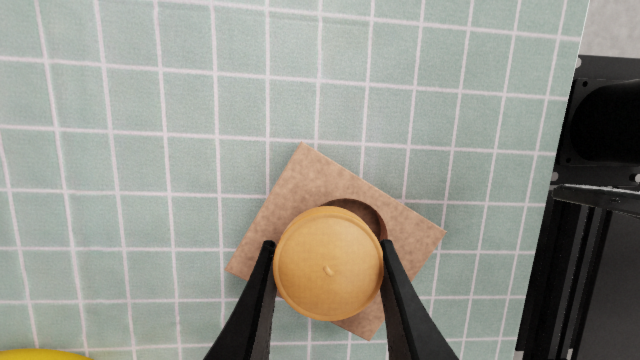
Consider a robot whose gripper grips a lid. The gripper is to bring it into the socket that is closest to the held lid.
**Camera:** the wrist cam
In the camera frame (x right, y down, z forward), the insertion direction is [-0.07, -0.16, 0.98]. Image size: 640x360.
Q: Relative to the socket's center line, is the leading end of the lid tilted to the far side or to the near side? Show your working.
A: Leading end at (327, 254)
20 mm back along its center line: (328, 269)
If it were straight, that would be at (331, 273)
The difference has a component of 3.9 px to the near side
At about 1.71 px/mm, that's 3.9 / 1.71 = 2.3 mm
Its rear end leans asin(2.3 / 20) = 7° that way, so its leading end points to the far side
Final answer: Far side

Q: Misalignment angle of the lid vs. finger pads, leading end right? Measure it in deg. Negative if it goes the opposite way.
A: -1

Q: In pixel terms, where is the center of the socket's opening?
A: (343, 242)

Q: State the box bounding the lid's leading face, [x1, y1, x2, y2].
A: [278, 206, 376, 301]

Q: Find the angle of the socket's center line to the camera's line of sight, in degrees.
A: 27°

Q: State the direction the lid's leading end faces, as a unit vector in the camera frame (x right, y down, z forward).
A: [0.00, -0.06, 1.00]

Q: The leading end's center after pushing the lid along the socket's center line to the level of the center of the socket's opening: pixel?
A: (325, 244)
